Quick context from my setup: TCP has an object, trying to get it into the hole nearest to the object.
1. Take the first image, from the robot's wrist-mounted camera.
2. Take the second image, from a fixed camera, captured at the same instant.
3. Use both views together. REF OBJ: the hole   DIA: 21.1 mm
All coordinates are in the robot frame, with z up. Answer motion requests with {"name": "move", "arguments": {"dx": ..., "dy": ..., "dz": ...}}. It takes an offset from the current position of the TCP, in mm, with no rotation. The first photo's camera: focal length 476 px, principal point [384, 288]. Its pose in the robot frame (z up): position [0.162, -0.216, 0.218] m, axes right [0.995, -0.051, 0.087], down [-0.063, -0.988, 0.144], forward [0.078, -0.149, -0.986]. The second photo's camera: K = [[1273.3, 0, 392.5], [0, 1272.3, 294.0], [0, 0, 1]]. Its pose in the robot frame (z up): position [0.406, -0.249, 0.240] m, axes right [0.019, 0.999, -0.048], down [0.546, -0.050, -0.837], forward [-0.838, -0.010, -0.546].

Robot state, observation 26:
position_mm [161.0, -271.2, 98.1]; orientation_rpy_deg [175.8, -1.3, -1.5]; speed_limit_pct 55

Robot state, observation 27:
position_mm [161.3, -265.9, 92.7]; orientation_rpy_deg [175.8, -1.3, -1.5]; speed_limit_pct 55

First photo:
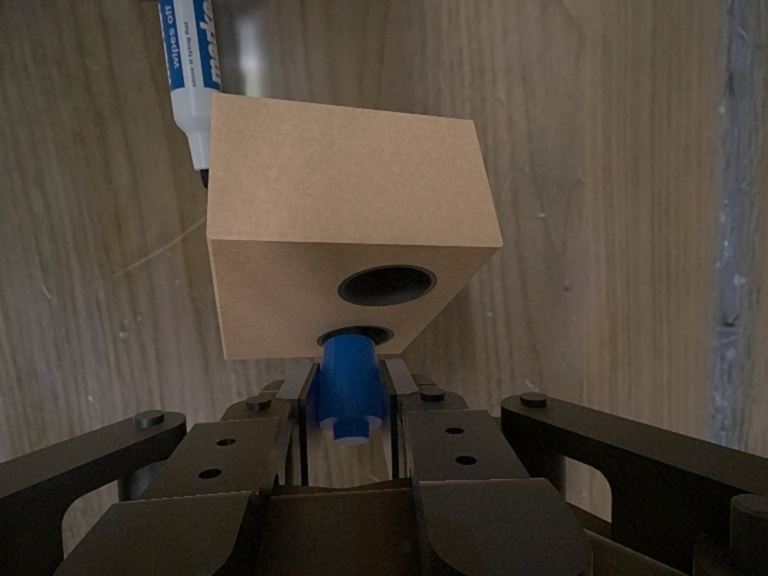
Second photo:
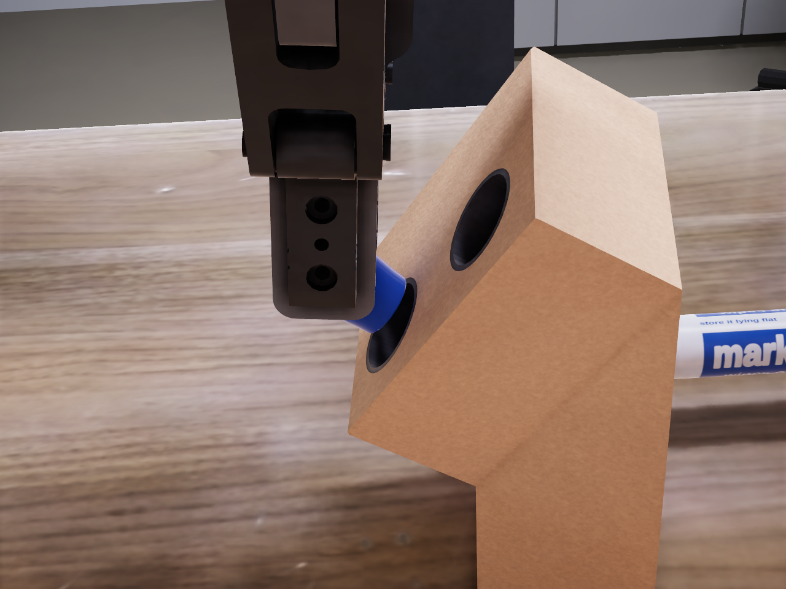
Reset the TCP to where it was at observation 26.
{"name": "move", "arguments": {"dx": -0.3, "dy": -5.3, "dz": 5.4}}
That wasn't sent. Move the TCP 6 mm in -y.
{"name": "move", "arguments": {"dx": 0.0, "dy": -6.0, "dz": 0.0}}
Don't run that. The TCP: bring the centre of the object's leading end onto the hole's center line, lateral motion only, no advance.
{"name": "move", "arguments": {"dx": 2.2, "dy": -1.6, "dz": -2.6}}
